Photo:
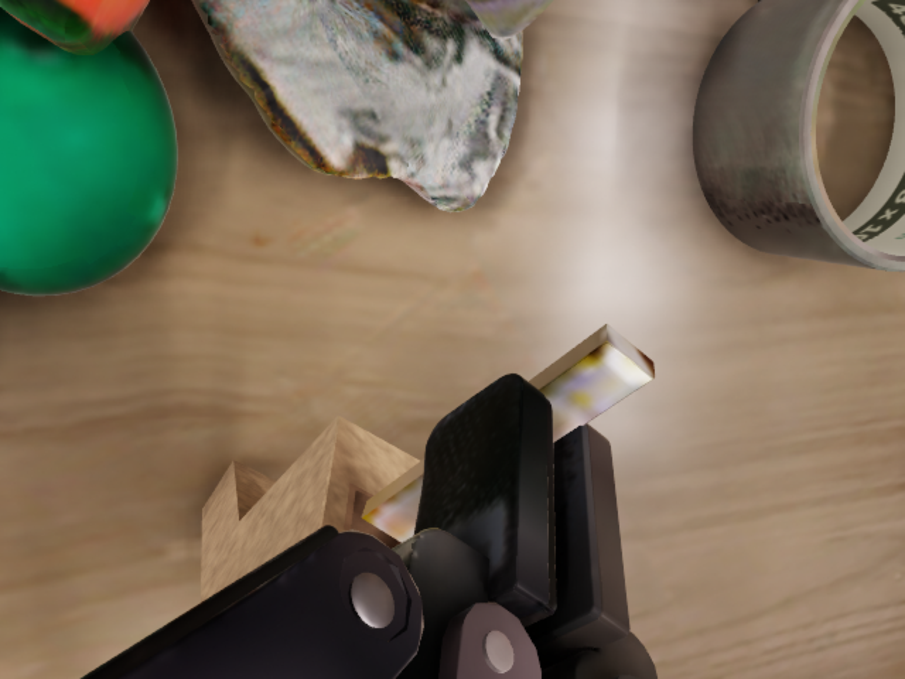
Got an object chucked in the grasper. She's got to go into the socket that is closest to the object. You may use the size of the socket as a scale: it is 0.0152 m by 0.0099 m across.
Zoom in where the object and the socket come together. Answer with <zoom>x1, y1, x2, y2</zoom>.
<zoom>270, 450, 460, 640</zoom>
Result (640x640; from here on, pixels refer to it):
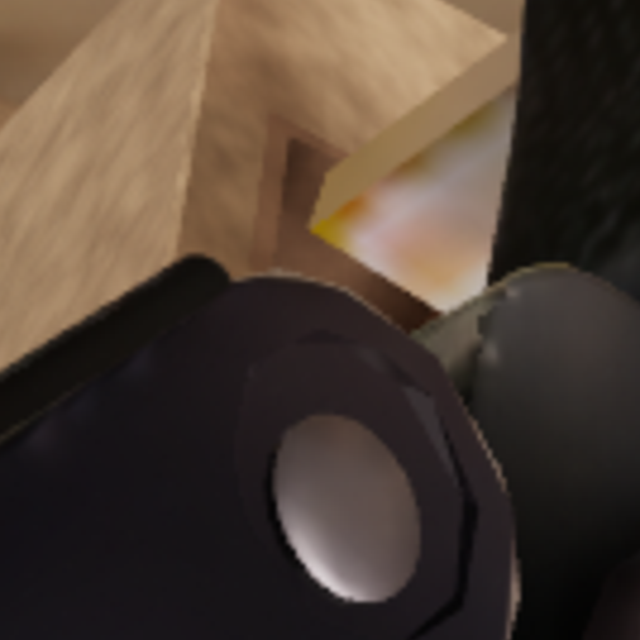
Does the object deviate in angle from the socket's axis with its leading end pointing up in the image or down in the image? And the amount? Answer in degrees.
Up, 5 deg
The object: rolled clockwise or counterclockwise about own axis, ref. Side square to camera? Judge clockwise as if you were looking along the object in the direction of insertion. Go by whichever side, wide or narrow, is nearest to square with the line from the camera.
Counterclockwise
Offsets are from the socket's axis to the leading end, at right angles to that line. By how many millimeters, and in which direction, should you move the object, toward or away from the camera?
4.6 mm away from the camera
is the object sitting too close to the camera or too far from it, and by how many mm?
too close to the camera, 4.6 mm
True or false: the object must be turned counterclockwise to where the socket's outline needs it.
True
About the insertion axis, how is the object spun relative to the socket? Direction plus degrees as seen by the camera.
CW 9°
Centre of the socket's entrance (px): (394, 259)
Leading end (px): (384, 250)
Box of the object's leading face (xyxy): [306, 171, 458, 329]
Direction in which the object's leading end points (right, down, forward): [-0.65, 0.56, 0.51]
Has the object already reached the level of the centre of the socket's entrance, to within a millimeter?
No
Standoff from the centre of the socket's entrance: 3.7 mm
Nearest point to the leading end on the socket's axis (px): (433, 224)
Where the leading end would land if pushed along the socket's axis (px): (344, 286)
